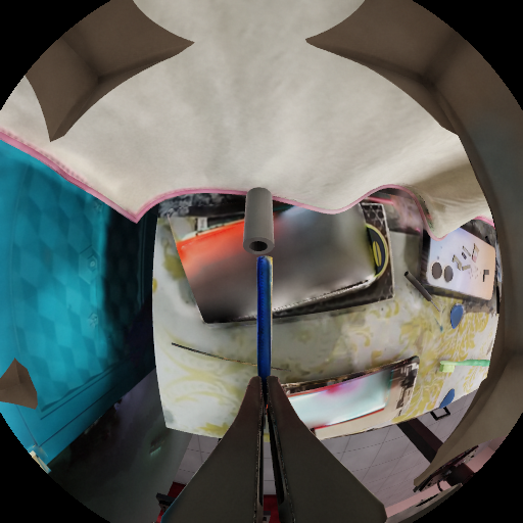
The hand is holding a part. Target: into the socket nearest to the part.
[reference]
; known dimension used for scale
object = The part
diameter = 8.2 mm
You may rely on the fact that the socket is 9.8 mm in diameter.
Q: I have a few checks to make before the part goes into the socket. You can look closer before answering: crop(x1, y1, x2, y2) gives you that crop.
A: crop(210, 200, 320, 310)
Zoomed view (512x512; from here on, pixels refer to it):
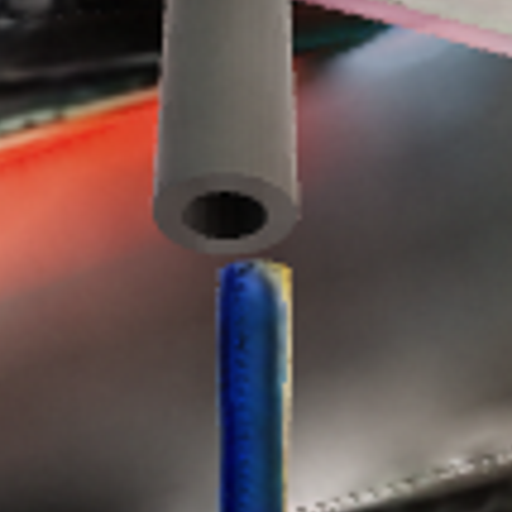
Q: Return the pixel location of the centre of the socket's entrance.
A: (225, 216)
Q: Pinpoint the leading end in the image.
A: (254, 273)
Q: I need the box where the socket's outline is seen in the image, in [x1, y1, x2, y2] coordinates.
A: [182, 191, 267, 239]
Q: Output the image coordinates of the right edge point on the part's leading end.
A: (289, 273)
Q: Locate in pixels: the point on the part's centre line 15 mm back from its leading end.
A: (253, 404)
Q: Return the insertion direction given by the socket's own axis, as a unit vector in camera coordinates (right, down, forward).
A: [0.00, -0.86, 0.51]
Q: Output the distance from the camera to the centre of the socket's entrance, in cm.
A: 11.4 cm
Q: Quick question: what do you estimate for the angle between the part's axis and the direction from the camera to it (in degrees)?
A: 70
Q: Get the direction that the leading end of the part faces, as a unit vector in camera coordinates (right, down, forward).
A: [0.01, -0.94, 0.33]
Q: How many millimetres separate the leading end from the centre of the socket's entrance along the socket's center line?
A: 7.8 mm
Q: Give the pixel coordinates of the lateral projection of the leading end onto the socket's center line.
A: (224, 273)
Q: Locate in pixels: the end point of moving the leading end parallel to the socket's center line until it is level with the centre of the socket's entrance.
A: (253, 216)
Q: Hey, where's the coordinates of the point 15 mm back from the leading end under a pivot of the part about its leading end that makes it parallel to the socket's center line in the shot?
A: (254, 395)
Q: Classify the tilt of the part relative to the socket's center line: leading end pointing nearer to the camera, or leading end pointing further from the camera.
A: nearer
